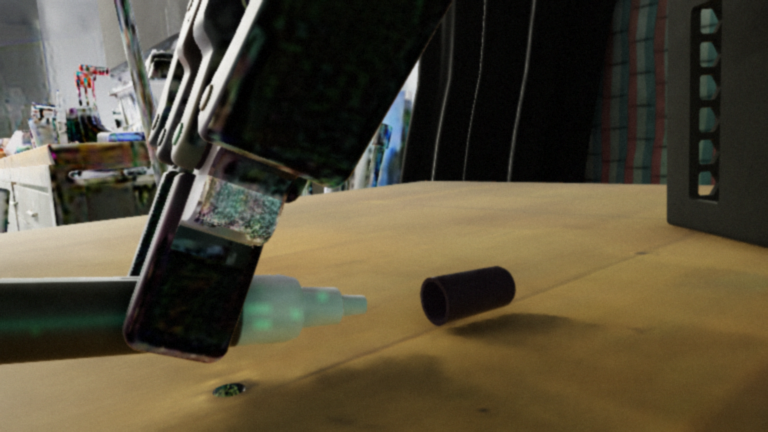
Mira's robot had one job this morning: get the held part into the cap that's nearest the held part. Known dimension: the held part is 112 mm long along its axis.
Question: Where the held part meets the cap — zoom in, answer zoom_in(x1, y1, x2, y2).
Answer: zoom_in(210, 132, 510, 432)
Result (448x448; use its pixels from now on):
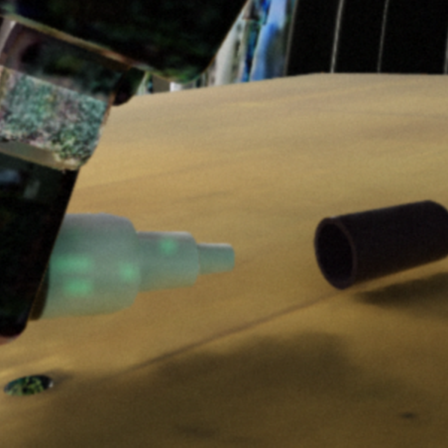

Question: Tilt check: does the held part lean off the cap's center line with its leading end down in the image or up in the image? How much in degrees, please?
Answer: 9 deg down

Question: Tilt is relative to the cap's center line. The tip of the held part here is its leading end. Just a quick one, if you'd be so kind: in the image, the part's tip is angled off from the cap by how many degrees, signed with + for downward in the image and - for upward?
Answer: +9°

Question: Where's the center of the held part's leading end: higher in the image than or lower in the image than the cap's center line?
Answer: higher

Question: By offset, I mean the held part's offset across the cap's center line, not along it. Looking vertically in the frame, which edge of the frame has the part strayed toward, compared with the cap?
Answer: The top edge

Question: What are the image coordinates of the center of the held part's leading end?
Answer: (228, 257)

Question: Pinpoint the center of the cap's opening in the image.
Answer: (334, 253)

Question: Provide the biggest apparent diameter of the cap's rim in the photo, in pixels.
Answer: 60

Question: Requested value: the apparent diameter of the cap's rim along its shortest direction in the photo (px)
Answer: 33

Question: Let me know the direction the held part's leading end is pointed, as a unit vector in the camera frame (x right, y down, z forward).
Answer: [0.87, 0.04, 0.49]

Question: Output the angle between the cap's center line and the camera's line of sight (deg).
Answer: 56

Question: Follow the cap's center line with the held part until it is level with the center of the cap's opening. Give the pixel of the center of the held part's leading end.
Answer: (330, 235)
